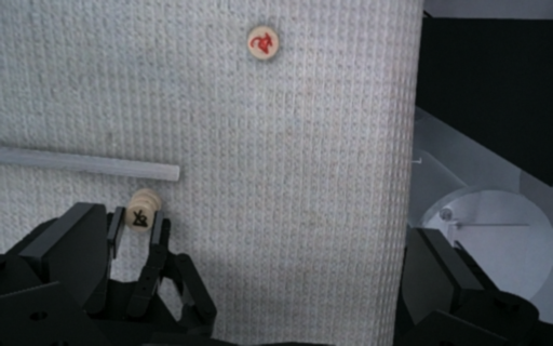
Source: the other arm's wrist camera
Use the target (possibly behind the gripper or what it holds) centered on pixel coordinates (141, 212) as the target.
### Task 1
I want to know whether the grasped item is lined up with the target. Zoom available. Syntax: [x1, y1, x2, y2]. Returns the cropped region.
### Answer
[90, 160, 200, 270]
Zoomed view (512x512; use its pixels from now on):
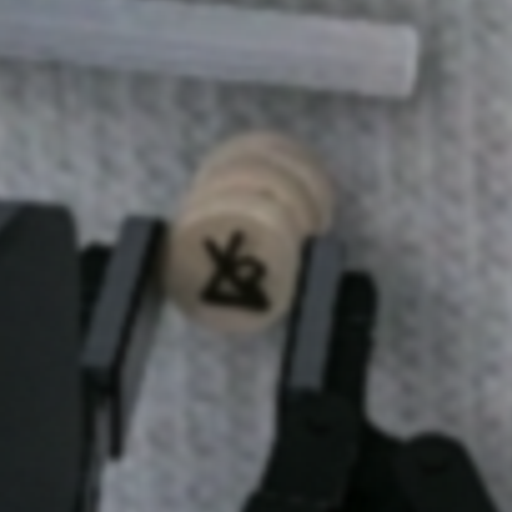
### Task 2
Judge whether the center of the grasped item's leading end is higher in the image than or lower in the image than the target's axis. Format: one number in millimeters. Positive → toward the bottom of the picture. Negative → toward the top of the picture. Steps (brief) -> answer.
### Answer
Leading end at (239, 248), target at (242, 242)
Gap along the axis ≈ 2.3 mm
Pushed straight on, it lands at (242, 243)
Its miss has a component of 1.5 px toward the bottom of the picture
Scale that way ≈ 5.33 px/mm
Offset = 1.5 / 5.33 = 0.3 mm
Answer: 0.3
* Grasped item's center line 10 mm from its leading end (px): (231, 271)
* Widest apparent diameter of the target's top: 135 px
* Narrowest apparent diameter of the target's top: 122 px
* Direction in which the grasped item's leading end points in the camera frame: [-0.11, -0.31, 0.94]
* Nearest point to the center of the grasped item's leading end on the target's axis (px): (239, 247)
